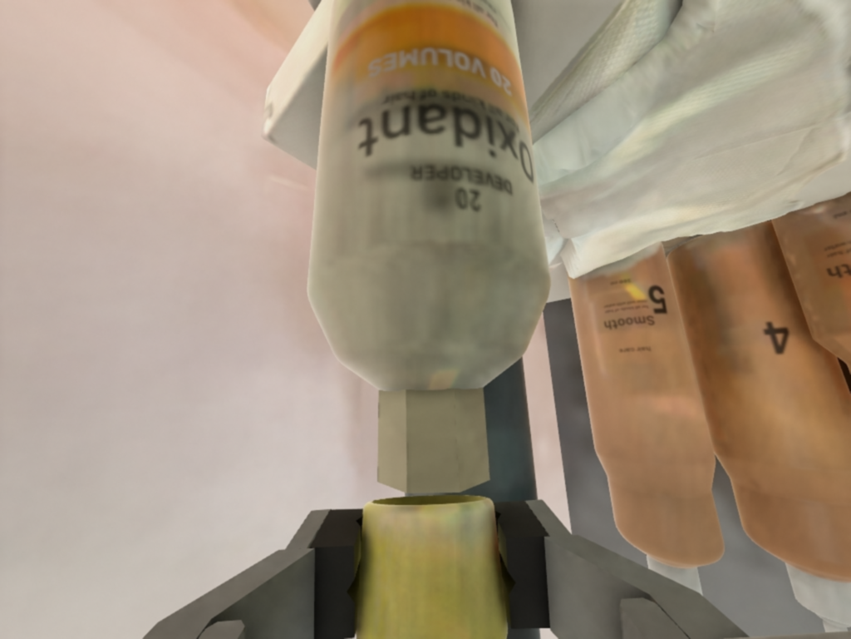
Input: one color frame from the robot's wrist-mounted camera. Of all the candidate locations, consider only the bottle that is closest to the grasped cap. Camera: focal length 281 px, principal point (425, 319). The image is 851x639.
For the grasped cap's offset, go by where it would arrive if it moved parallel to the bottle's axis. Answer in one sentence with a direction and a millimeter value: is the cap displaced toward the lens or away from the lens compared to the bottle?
It is displaced 5 mm away from the lens.
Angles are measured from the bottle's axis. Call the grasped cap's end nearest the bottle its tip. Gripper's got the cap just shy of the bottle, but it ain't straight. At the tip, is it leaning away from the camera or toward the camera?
Away
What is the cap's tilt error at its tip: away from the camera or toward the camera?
The tip is off by 15.2° away from the camera.
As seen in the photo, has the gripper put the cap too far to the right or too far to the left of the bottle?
It has put it too far to the left.
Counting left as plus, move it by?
-2 mm
